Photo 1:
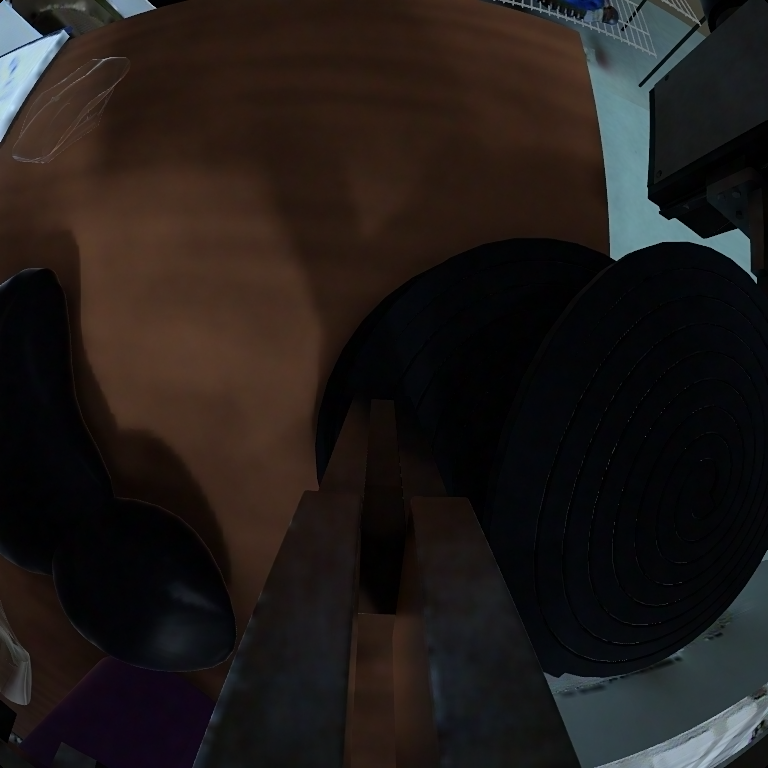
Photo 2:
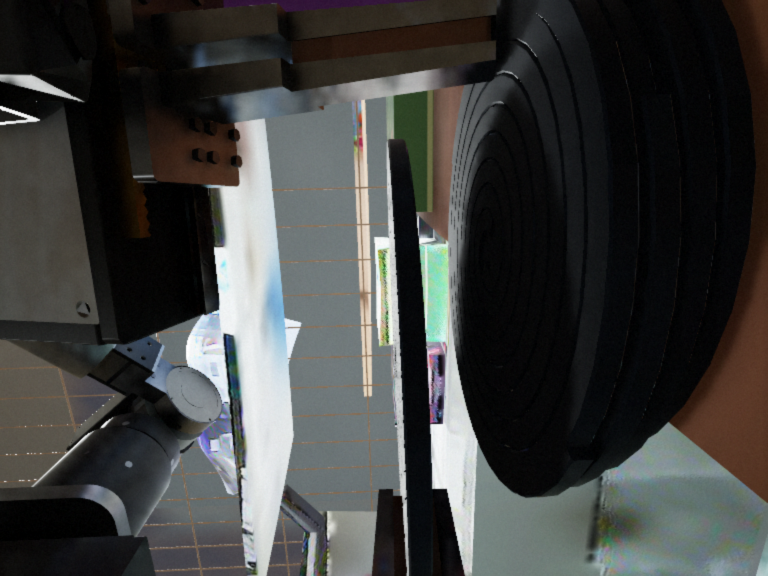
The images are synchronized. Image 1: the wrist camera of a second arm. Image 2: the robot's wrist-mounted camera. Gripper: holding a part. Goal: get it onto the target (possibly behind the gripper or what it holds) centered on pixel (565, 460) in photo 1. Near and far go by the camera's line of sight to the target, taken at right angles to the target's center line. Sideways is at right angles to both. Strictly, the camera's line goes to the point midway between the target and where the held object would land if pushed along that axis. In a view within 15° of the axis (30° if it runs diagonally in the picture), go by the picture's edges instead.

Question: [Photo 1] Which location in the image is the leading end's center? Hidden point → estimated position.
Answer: [695, 485]
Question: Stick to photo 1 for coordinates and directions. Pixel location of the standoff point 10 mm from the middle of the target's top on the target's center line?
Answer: [584, 469]
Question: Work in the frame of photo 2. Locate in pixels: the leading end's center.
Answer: [409, 357]
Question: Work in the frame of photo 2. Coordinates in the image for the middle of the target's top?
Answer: [485, 249]
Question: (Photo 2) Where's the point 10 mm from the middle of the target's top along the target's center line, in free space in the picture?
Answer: [447, 250]
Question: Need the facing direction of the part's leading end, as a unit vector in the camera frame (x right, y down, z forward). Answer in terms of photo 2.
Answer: [1.00, -0.04, -0.01]
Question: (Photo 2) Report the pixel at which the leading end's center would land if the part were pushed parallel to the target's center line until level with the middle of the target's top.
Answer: [480, 354]
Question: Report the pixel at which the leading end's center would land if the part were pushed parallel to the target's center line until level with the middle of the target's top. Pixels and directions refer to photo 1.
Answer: [648, 468]
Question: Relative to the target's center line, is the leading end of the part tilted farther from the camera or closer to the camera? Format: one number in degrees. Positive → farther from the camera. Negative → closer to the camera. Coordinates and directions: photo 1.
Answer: -2
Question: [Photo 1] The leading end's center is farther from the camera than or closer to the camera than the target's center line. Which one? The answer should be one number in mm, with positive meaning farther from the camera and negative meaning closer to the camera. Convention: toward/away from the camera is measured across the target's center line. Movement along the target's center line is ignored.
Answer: 30.3
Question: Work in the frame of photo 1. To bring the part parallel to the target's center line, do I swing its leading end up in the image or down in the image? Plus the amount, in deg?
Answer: 1° down
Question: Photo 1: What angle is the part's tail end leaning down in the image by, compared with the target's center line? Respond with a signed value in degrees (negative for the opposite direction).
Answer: 1
